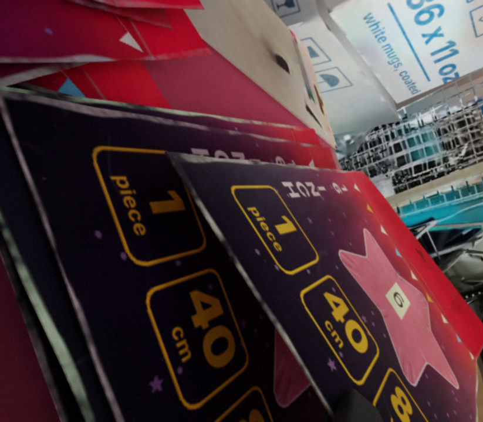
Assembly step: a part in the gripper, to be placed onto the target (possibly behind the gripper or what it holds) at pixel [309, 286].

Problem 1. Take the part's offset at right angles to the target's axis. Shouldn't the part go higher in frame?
Yes

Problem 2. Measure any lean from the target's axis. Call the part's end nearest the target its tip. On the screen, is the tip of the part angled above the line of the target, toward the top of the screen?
No

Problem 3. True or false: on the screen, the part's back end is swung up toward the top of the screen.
True

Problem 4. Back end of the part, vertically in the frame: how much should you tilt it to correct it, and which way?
14°, down

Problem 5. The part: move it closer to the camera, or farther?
Closer

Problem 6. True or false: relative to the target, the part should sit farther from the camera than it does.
False

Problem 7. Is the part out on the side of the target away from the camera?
Yes
